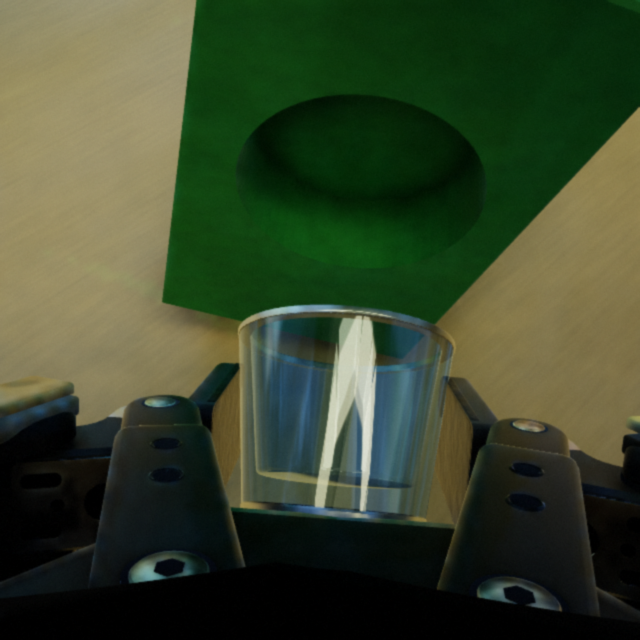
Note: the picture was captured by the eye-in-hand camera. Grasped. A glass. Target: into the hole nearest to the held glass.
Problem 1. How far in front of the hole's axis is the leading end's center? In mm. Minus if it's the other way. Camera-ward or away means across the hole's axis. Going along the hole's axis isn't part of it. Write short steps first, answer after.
Leading end at (345, 340), hole at (358, 196)
Gap along the axis ≈ 23.3 mm
Pushed straight in, it lands at (354, 259)
Its miss has a component of 62.8 px away from the viewer
Scale that way ≈ 2.71 px/mm
Offset = 62.8 / 2.71 = 23.2 mm
=> -23.2
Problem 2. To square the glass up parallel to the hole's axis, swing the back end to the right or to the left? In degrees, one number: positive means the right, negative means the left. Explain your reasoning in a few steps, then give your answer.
Leading end at (345, 340)
30 mm back along its center line: (335, 474)
If it were straight, that would be at (332, 468)
The difference has a component of 4.4 px to the right
At about 4.75 px/mm, that's 4.4 / 4.75 = 0.9 mm
Its back end leans asin(0.9 / 30) = 2° that way, so its leading end points to the left
=> -2
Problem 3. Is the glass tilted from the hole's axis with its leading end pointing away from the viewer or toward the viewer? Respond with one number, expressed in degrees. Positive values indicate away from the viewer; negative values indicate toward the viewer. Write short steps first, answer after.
If it were straight, the glass would be seen about 62° from end-on
It's seen about 74° from end-on
Its back end leans 74 - 62 = 12° away from the viewer, so its leading end points toward the viewer
=> -12
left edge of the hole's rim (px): (235, 183)
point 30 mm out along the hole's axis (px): (345, 314)
